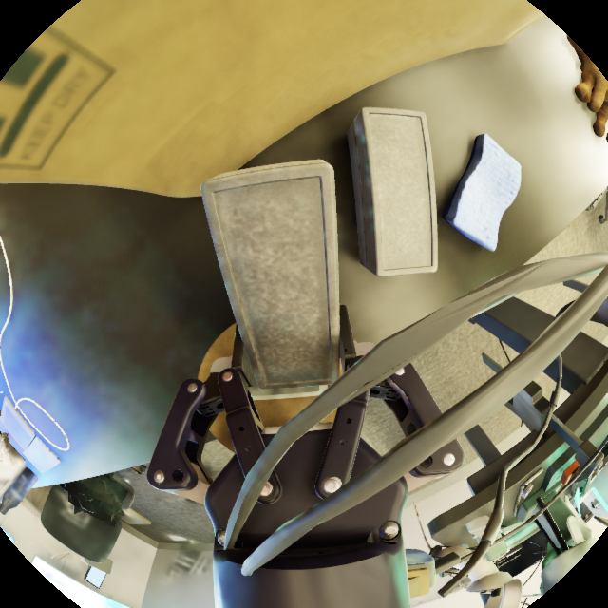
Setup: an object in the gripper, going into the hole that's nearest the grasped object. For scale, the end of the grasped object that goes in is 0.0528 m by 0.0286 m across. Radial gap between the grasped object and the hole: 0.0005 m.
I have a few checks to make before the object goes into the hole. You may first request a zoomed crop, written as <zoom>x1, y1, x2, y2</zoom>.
<zoom>120, 80, 490, 450</zoom>
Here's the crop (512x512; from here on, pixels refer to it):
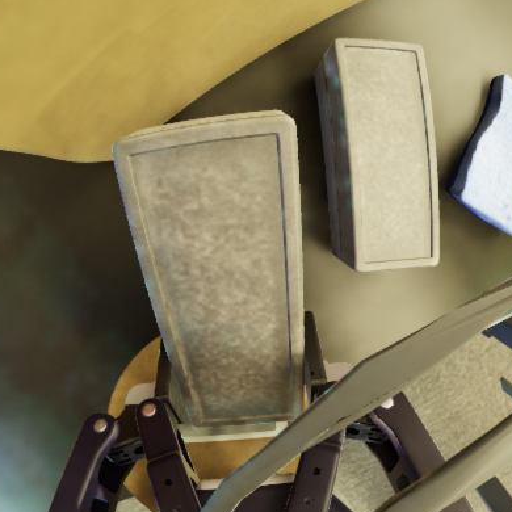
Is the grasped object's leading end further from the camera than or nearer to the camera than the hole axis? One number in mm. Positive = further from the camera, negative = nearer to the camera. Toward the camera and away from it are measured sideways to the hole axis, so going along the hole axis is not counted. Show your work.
Leading end at (247, 403), hole at (220, 408)
Gap along the axis ≈ 5.2 mm
Pushed straight in, it lands at (248, 408)
Its miss has a component of 6.5 px nearer to the camera
Scale that way ≈ 1.76 px/mm
Offset = 6.5 / 1.76 = 3.7 mm
=> -3.7
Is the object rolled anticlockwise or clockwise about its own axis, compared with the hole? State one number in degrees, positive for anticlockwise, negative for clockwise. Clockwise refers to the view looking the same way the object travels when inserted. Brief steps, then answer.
Across its leading end, its midline runs from (196, 407) to (299, 398)
Matched to the hole, that would run from (196, 408) to (299, 397)
So it's rolled about 1° clockwise
=> -1
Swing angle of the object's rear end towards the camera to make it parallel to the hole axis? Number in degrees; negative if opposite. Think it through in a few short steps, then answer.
Leading end at (247, 403)
50 mm back along its center line: (233, 323)
If it were straight, that would be at (236, 345)
The difference has a component of 24.5 px further from the camera
At about 2.05 px/mm, that's 24.5 / 2.05 = 12.0 mm
Its rear end leans asin(12.0 / 50) = 14° that way, so its leading end points nearer to the camera
=> +14
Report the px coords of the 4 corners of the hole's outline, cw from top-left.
(170, 386), (270, 378), (276, 430), (168, 438)
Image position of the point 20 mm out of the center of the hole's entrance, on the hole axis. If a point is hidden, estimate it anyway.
(214, 389)
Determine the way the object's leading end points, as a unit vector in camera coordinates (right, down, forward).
[0.10, 0.81, 0.57]
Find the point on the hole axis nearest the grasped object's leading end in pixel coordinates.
(219, 403)
